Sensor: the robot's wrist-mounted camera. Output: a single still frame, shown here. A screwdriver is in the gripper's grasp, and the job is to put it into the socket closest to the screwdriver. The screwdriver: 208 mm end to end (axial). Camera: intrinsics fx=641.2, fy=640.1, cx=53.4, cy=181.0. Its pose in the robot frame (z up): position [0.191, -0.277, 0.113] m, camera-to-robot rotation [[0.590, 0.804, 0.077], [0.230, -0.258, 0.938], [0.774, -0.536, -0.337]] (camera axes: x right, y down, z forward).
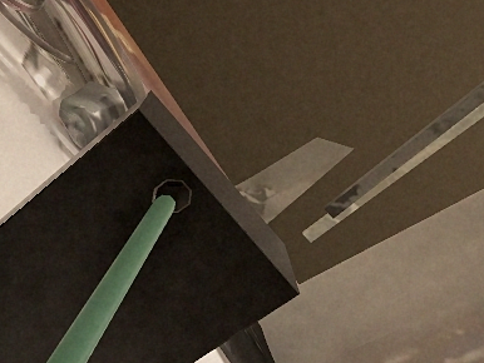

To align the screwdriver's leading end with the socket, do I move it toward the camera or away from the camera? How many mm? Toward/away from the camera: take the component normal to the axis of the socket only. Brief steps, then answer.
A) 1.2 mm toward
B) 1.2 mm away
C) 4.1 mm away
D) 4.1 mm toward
Leading end at [164, 204], socket at [171, 196]
Gap along the axis ≈ 3.6 mm
Pushed straight in, it lands at [165, 200]
Its miss has a component of 4.7 px away from the camera
Scale that way ≈ 4.02 px/mm
Offset = 4.7 / 4.02 = 1.2 mm
Final answer: A
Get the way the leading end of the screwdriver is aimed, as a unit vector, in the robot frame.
[0.00, 0.98, 0.21]
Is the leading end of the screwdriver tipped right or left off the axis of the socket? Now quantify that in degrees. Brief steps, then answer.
Leading end at [164, 204]
50 mm back along its center line: [92, 322]
If it were straight, that would be at [143, 295]
The difference has a component of 44.6 px left
At about 6.18 px/mm, that's 44.6 / 6.18 = 7.2 mm
Its tail end leans asin(7.2 / 50) = 8° that way, so its leading end points right
Final answer: right, 8 degrees
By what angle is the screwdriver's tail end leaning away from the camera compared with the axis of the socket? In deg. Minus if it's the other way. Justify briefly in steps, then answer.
Leading end at [164, 204]
50 mm back along its center line: [92, 322]
If it were straight, that would be at [143, 295]
The difference has a component of 41.5 px away from the camera
At about 5.52 px/mm, that's 41.5 / 5.52 = 7.5 mm
Its tail end leans asin(7.5 / 50) = 9° that way, so its leading end points toward the camera
Final answer: 9
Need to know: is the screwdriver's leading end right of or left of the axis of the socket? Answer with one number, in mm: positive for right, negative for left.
-1.3
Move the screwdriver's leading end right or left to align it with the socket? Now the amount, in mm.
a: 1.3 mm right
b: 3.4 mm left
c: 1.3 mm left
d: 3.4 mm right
a
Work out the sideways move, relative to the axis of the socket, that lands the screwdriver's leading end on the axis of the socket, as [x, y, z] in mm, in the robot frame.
[0.1, 0.0, 1.7]
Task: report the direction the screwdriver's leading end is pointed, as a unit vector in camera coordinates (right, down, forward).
[0.39, -0.36, 0.85]
